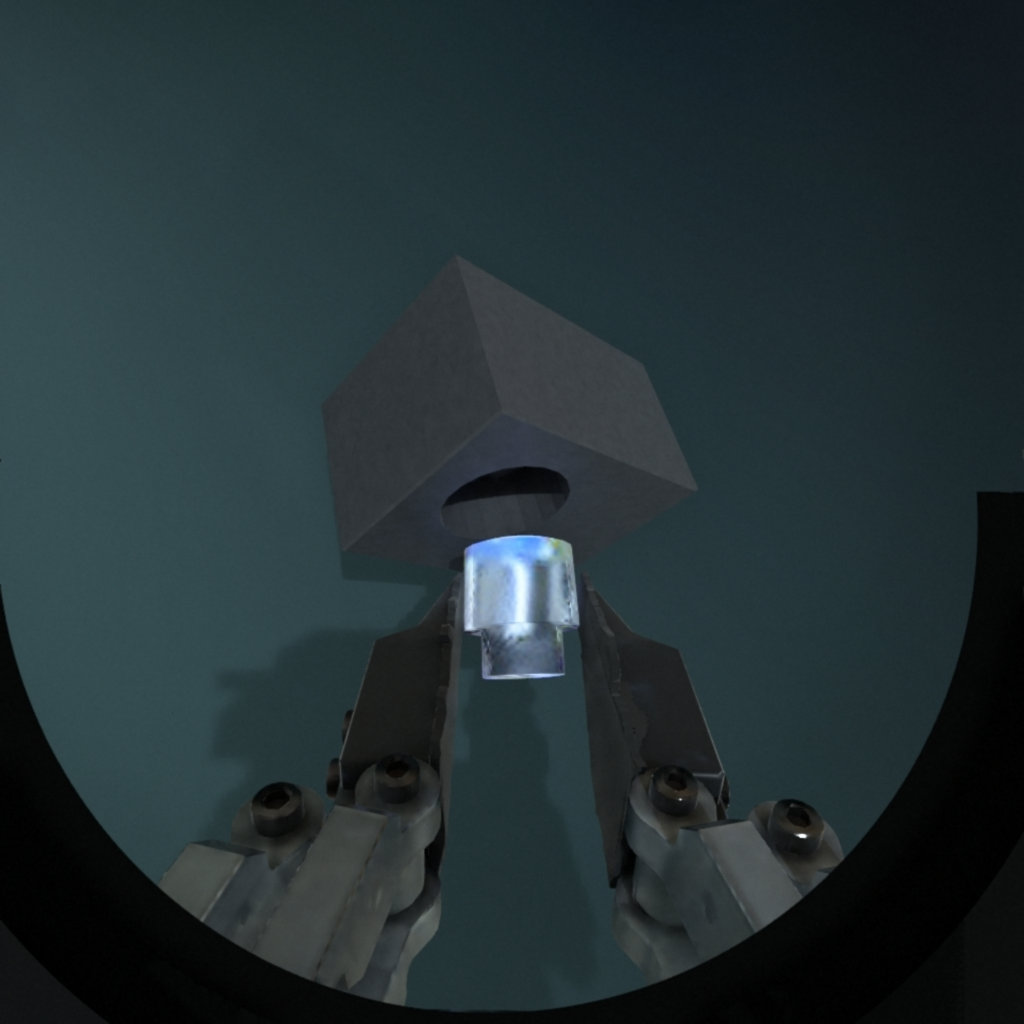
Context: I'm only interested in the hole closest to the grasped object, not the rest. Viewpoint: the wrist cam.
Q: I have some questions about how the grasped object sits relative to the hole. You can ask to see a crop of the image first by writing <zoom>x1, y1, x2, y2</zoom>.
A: <zoom>330, 430, 650, 750</zoom>
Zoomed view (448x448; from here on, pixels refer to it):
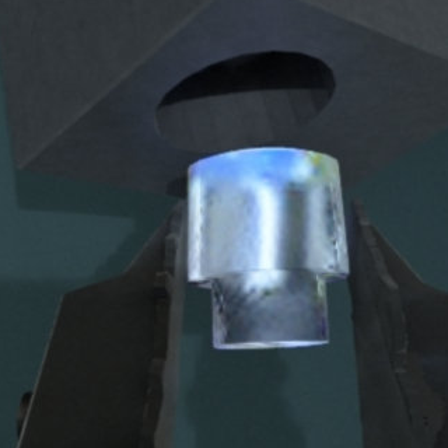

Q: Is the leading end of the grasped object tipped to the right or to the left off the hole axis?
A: right

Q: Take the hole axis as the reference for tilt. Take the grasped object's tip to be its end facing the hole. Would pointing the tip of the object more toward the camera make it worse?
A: Yes

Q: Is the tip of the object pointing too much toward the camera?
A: Yes

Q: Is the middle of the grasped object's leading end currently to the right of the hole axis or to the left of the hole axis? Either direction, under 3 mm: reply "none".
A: none

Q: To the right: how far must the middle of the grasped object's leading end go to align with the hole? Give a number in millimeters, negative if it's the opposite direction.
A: -0.2

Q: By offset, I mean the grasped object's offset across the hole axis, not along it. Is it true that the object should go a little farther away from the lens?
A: No

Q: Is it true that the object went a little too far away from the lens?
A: Yes
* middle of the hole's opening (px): (245, 105)
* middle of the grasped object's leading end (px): (262, 161)
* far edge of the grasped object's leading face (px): (270, 178)
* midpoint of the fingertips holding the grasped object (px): (267, 209)
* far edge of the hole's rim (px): (257, 146)
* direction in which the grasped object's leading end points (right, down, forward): [-0.05, -0.96, 0.28]
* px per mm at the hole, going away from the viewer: 3.3

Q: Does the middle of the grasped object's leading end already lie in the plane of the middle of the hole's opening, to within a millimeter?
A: no
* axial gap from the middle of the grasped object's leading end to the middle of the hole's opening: 8.6 mm
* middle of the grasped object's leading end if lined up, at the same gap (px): (259, 155)
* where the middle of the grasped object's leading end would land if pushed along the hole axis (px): (248, 112)
